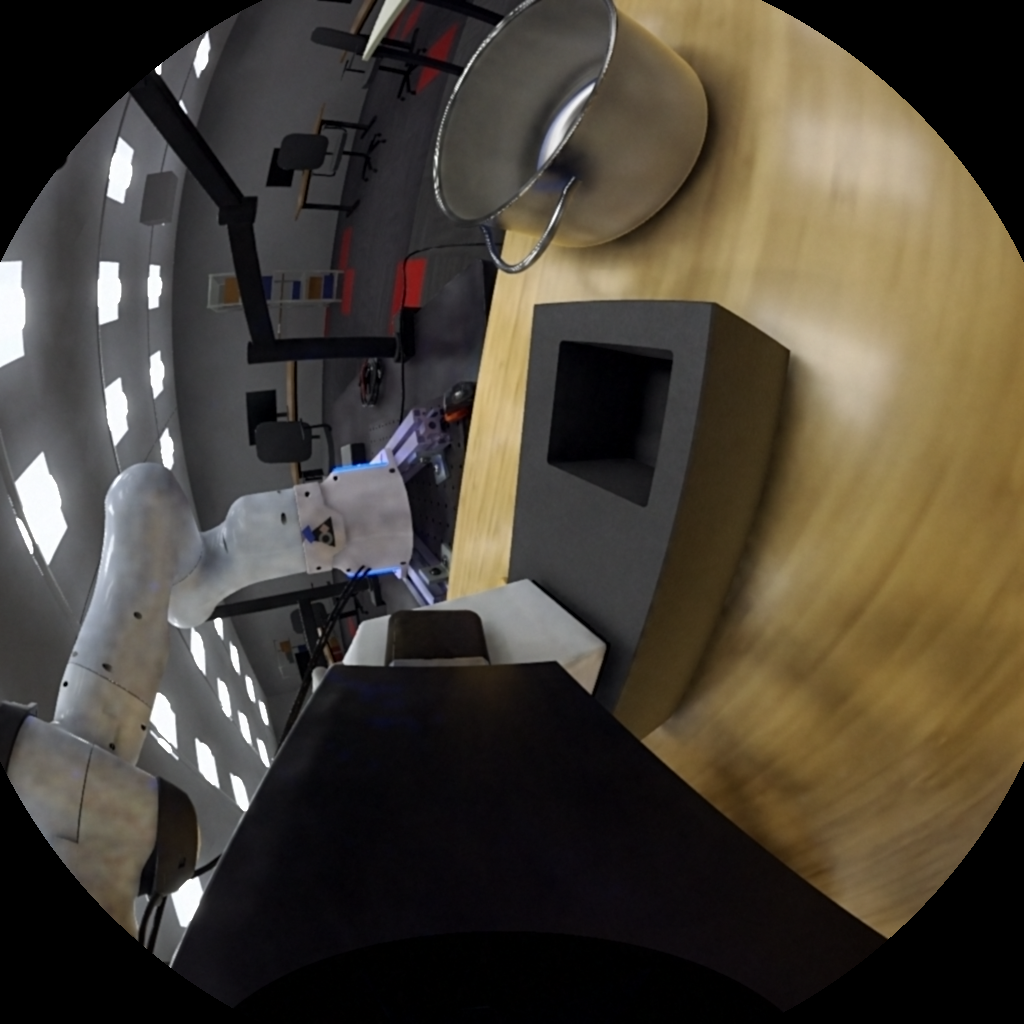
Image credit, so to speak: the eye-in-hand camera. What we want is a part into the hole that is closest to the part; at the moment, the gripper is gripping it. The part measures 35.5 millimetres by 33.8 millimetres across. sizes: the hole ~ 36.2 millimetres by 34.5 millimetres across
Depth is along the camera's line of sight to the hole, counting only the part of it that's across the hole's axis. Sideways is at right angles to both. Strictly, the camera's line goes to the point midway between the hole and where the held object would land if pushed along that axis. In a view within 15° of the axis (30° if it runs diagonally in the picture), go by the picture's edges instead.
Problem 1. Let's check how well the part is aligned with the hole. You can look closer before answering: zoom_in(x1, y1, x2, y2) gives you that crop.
zoom_in(480, 470, 780, 770)
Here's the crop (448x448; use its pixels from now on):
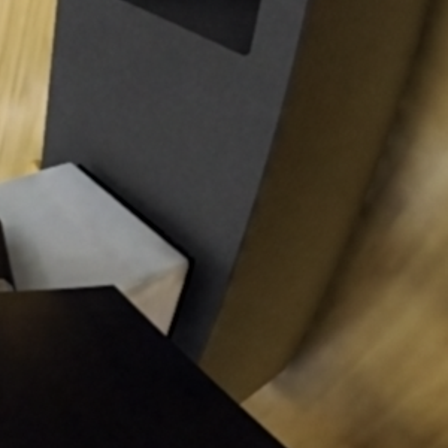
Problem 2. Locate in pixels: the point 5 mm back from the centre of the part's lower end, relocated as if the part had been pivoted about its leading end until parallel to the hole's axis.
(92, 280)
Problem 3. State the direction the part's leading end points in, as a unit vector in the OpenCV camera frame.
[0.84, -0.14, 0.53]
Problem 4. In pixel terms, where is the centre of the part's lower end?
(112, 272)
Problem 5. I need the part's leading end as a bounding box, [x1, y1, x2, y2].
[55, 159, 192, 381]
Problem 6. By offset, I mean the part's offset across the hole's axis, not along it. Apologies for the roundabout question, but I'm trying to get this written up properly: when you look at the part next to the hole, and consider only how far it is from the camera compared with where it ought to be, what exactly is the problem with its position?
It's too close to the camera
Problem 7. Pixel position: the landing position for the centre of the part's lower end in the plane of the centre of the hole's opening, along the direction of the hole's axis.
(129, 264)
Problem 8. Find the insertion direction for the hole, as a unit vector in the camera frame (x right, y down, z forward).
[0.83, -0.14, 0.54]
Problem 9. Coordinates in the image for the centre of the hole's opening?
(118, 270)
